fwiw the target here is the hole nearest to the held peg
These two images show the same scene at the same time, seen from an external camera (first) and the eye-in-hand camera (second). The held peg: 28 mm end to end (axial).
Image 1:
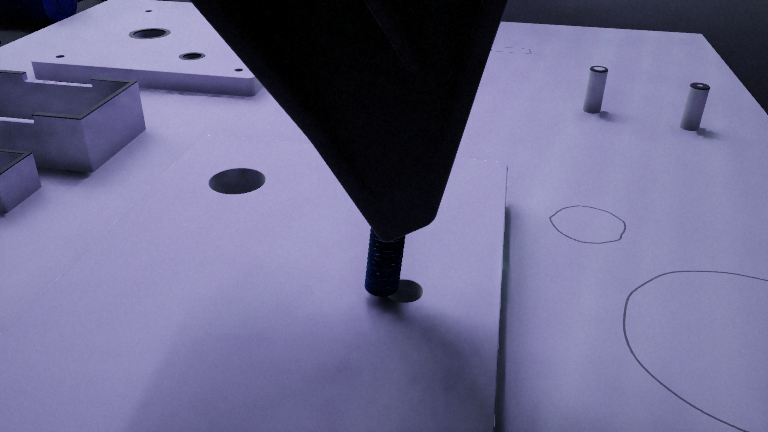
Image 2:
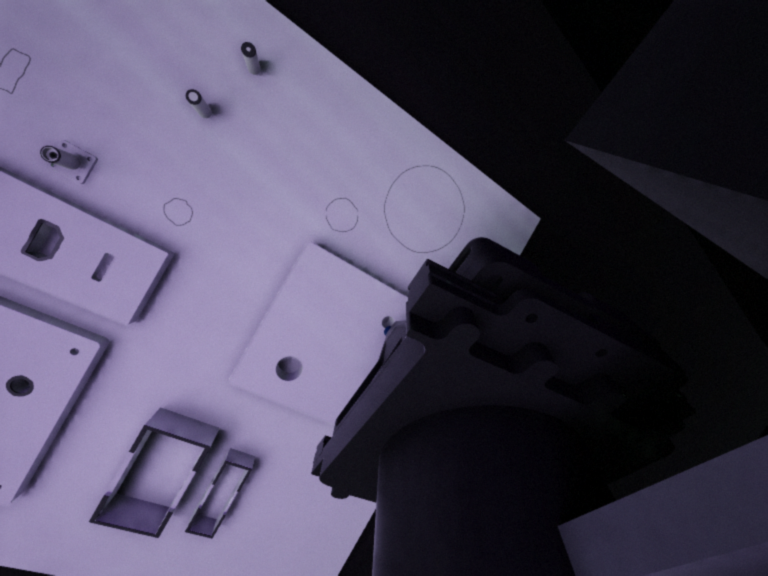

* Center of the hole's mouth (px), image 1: (404, 290)
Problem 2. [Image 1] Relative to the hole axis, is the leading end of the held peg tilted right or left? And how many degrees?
Left, 5 deg
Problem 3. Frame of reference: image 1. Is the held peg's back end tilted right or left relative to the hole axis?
Right
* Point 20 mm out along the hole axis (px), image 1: (406, 218)
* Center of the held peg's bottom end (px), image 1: (381, 286)
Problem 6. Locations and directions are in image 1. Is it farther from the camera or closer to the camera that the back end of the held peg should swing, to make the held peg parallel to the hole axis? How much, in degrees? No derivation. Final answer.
Farther, 1 deg
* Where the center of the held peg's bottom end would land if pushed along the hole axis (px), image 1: (381, 295)
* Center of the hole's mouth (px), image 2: (388, 322)
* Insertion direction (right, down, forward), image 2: [-0.25, -0.14, 0.96]
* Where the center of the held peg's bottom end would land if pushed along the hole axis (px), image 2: (388, 330)
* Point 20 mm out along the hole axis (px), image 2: (396, 330)
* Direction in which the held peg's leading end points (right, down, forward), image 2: [-0.30, -0.07, 0.95]
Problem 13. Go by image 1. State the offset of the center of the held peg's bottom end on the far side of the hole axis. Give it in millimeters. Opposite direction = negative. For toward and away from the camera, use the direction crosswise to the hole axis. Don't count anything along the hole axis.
-2.2
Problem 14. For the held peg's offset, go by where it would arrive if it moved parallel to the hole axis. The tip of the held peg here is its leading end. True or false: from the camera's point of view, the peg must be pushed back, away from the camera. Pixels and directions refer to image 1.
True
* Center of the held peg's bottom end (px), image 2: (389, 331)
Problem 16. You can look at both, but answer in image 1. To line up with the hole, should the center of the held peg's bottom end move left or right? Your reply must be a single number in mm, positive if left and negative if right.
-5.4
